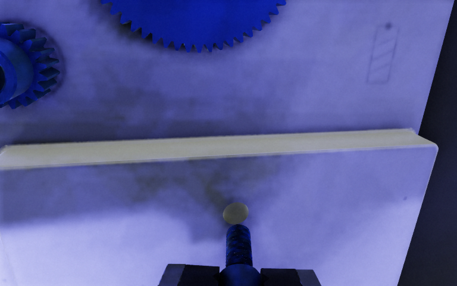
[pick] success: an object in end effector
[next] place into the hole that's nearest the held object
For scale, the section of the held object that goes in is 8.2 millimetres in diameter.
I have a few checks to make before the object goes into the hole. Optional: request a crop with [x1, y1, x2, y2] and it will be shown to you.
[180, 156, 310, 286]
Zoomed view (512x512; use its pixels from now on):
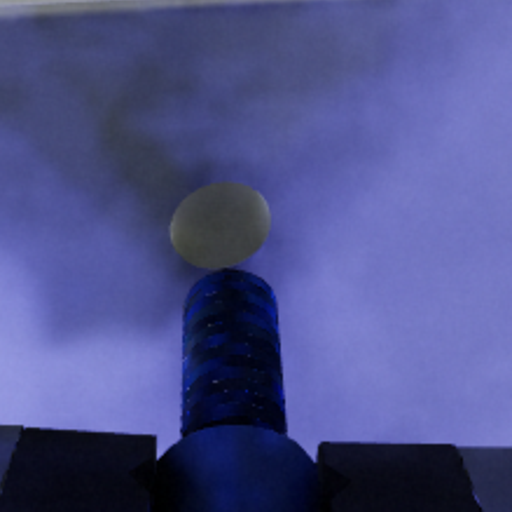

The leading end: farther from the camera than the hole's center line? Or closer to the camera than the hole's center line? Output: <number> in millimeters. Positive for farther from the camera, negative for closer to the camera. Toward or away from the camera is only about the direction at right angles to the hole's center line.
+5.4

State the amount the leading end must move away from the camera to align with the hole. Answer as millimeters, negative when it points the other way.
-5.4
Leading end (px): (230, 302)
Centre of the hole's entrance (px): (221, 226)
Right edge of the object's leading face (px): (276, 293)
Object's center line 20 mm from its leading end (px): (232, 487)
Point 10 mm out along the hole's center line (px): (244, 298)
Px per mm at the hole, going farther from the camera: 9.2
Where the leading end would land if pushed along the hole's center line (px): (222, 277)
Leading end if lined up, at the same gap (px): (228, 251)
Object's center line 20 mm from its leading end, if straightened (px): (283, 479)
